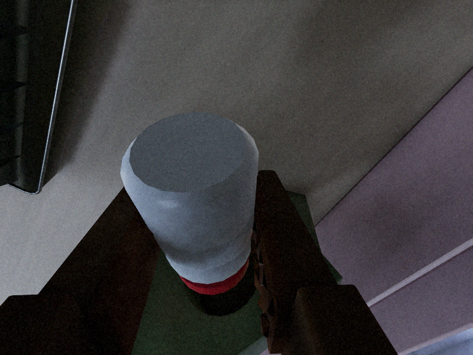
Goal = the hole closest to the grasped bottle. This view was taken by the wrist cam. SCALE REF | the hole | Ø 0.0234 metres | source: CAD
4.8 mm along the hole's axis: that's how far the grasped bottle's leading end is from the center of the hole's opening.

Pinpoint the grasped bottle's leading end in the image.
[213, 257]

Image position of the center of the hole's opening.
[220, 271]

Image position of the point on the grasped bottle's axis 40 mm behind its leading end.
[192, 163]

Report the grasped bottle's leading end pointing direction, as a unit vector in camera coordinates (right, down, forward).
[0.02, 0.64, 0.76]

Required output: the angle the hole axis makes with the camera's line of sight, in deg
23°

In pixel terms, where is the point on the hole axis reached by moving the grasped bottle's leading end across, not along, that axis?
[216, 266]

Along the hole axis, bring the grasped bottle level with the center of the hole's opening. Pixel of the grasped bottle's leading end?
[218, 263]

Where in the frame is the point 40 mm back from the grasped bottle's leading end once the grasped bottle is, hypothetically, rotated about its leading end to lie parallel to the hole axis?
[144, 172]

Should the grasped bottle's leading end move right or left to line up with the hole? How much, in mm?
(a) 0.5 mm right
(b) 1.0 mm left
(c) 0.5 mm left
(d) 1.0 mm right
d

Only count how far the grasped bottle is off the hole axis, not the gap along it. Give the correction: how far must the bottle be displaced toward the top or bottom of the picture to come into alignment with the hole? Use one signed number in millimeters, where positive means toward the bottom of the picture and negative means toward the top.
+2.7 mm

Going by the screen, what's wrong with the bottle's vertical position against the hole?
It's high

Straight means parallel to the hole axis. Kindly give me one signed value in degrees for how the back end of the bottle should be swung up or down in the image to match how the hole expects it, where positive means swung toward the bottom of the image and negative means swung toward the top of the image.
+2°

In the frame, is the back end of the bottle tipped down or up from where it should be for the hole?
up

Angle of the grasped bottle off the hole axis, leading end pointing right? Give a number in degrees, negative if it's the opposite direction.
-12

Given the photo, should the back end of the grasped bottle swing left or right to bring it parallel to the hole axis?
Left
